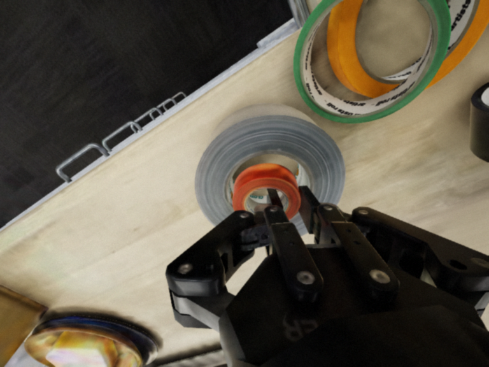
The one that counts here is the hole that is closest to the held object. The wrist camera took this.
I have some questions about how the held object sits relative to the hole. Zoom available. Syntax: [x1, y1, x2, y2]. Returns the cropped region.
[180, 80, 340, 240]
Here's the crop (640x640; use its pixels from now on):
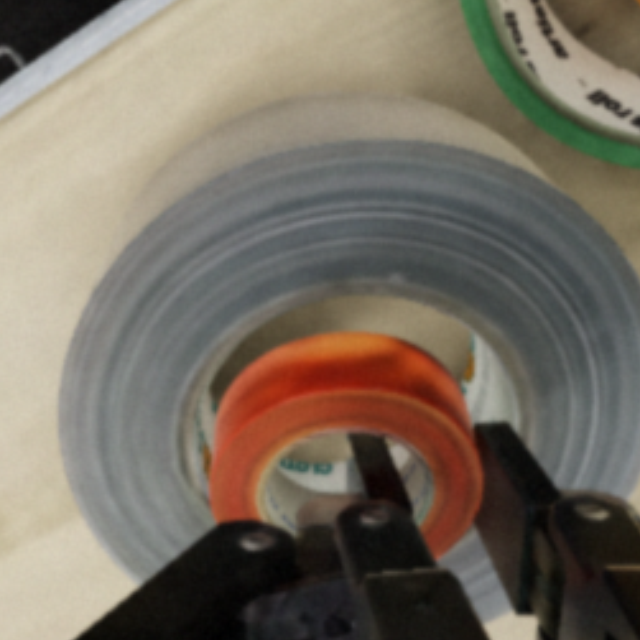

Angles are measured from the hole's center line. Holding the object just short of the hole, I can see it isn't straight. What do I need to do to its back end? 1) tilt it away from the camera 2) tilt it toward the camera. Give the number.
2

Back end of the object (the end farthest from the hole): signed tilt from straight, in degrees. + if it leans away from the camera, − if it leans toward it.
5°

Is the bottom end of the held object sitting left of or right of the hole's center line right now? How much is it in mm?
3 mm left

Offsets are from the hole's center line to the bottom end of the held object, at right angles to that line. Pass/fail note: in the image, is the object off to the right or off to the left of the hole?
Off to the left

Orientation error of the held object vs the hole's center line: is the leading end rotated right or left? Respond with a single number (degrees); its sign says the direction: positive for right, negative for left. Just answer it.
1

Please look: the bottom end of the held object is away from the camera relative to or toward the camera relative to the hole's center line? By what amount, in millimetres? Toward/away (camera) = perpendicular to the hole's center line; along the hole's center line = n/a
11 mm toward

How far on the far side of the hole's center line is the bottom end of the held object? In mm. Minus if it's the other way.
-11
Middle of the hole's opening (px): (354, 444)
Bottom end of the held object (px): (340, 436)
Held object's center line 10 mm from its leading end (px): (344, 467)
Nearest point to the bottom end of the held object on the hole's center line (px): (359, 475)
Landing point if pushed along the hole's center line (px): (336, 407)
